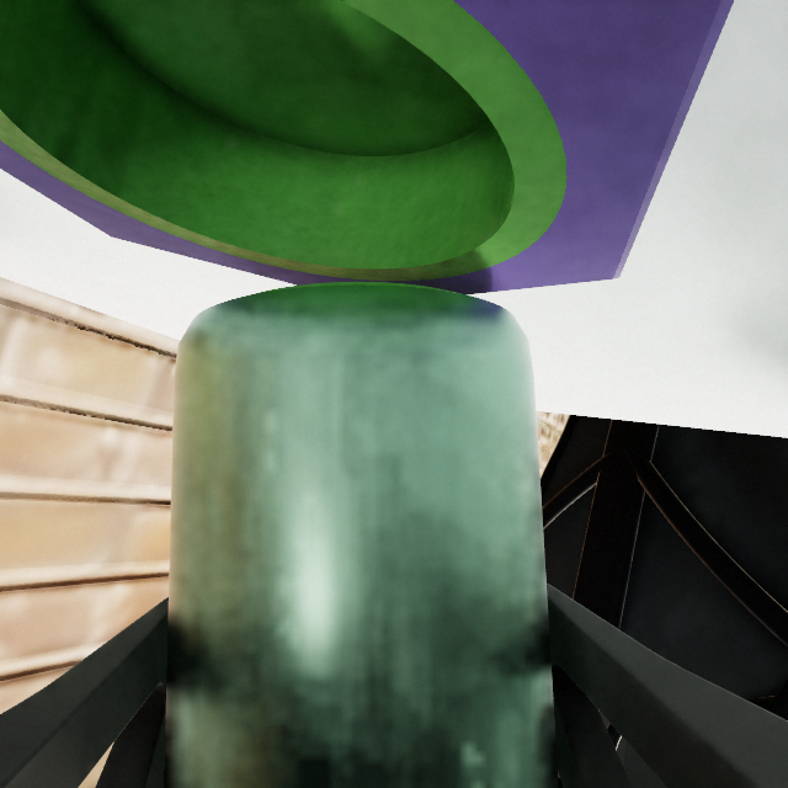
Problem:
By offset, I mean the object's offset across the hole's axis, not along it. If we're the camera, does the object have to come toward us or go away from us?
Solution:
toward us
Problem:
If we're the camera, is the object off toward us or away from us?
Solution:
away from us
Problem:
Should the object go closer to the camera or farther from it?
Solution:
Closer
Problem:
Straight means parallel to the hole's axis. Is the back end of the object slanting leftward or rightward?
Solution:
It slants rightward.
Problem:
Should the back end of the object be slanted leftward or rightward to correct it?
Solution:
It should be slanted leftward.
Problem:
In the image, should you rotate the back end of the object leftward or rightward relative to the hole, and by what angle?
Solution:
Leftward, 12°
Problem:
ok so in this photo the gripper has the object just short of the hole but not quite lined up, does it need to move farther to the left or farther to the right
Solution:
farther to the left
